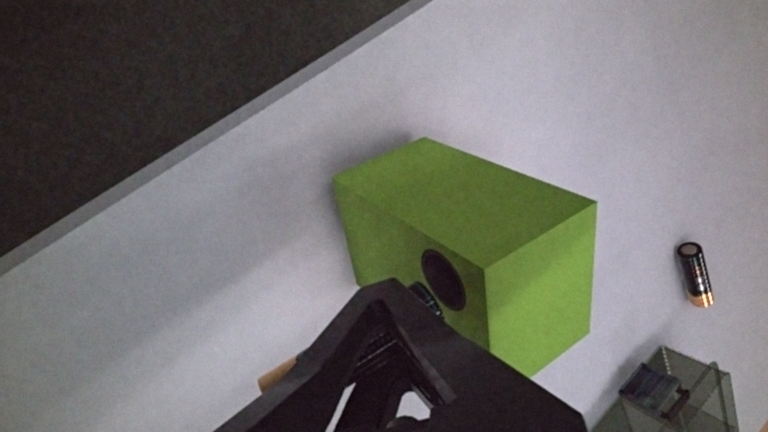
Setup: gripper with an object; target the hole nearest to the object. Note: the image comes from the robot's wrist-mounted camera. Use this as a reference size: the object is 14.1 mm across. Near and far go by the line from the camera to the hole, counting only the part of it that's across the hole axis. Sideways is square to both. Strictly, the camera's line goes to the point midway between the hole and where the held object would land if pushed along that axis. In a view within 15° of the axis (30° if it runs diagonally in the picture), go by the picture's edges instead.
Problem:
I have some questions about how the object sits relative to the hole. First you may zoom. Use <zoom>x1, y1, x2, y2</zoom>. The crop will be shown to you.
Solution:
<zoom>320, 200, 470, 350</zoom>
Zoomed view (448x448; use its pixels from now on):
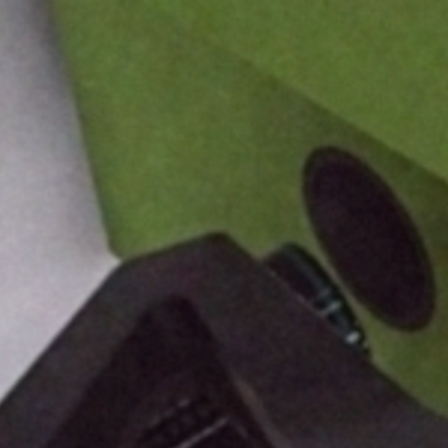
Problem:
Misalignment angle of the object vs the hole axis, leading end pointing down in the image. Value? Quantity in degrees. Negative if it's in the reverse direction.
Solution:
-1
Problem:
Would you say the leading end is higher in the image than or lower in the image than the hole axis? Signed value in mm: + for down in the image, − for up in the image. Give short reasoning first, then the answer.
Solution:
Leading end at (331, 303), hole at (366, 239)
Gap along the axis ≈ 4.7 mm
Pushed straight in, it lands at (371, 280)
Its miss has a component of 37.4 px down in the image
Scale that way ≈ 11.09 px/mm
Offset = 37.4 / 11.09 = 3.4 mm
So: +3.4
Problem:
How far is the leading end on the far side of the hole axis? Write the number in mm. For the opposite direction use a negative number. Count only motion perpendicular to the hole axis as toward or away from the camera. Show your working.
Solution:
Leading end at (331, 303), hole at (366, 239)
Gap along the axis ≈ 4.7 mm
Pushed straight in, it lands at (371, 280)
Its miss has a component of 16.5 px farther from the camera
Scale that way ≈ 4.93 px/mm
Offset = 16.5 / 4.93 = 3.3 mm
So: +3.3
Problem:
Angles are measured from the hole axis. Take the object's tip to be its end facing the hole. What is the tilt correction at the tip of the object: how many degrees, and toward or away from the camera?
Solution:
11° away from the camera
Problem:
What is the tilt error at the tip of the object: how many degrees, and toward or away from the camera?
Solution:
11° toward the camera
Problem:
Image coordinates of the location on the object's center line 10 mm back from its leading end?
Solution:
(240, 362)
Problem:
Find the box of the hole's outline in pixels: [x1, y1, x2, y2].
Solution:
[311, 161, 424, 317]
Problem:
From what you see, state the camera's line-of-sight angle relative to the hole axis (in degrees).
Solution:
63
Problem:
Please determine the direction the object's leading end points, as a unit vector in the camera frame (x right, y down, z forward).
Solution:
[0.84, -0.48, 0.24]
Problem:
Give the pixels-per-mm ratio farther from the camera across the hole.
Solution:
5.0
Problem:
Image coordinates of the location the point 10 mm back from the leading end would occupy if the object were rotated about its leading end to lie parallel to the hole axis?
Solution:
(243, 357)
